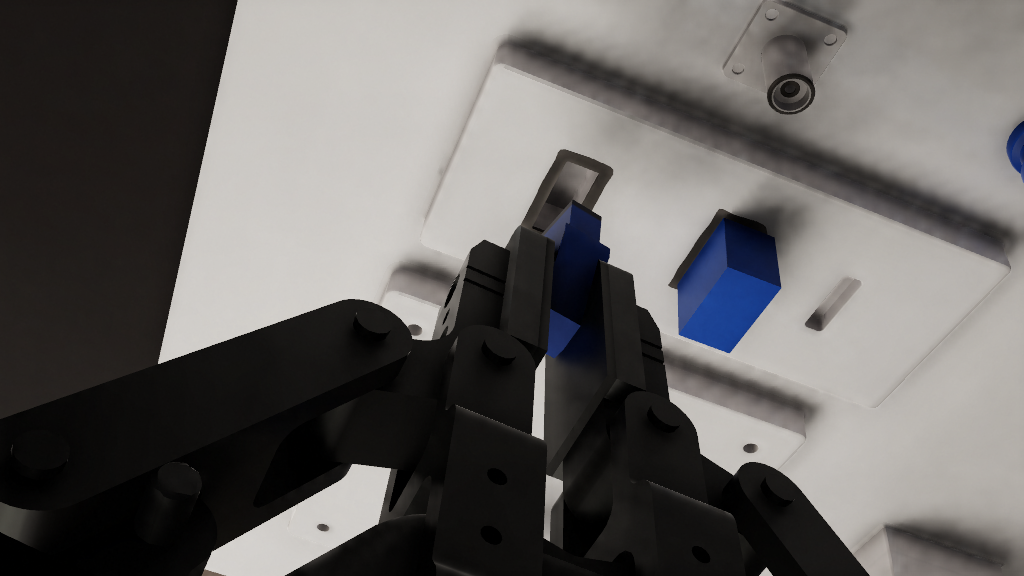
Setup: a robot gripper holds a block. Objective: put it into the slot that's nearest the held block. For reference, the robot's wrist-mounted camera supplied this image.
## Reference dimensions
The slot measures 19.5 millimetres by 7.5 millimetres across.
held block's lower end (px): (560, 238)
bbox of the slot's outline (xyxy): [530, 160, 600, 240]
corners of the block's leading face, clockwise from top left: (572, 199), (602, 217), (548, 274), (520, 258)
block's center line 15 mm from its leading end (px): (553, 289)
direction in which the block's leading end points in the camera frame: [0.12, -0.66, 0.74]
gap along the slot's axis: 18.4 mm
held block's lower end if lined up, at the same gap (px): (558, 257)
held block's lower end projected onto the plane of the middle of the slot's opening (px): (566, 182)

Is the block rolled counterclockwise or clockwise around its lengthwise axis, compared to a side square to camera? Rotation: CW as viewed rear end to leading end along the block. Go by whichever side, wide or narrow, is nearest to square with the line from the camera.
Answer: clockwise

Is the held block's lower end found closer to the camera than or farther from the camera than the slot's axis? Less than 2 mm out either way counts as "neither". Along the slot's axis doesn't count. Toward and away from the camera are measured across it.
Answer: closer

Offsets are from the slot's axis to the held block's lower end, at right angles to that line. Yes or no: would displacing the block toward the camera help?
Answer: No

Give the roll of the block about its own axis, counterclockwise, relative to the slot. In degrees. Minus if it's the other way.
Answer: -11

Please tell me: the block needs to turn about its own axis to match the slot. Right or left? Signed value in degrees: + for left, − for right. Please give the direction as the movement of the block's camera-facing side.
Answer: +11

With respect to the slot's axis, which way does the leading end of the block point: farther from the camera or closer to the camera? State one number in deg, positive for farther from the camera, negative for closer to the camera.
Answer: 0

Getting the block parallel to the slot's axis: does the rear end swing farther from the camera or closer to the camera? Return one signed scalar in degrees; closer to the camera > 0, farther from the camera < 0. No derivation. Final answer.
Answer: 0

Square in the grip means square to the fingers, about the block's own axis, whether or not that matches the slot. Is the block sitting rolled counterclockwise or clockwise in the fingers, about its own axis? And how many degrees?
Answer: clockwise, 8 degrees
